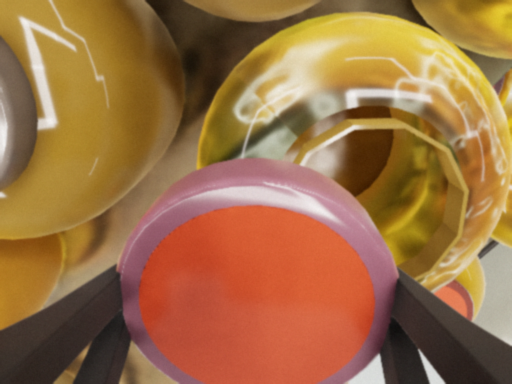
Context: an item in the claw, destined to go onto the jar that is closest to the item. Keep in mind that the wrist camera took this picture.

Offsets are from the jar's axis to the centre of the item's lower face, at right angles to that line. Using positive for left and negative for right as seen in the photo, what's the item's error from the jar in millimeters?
+39.2 mm
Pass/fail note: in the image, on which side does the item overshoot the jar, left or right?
Left
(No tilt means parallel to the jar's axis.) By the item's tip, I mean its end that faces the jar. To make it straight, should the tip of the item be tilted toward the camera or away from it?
The tip should be tilted 4° away from the camera.
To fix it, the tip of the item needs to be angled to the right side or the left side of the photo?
It needs to be angled to the left side.
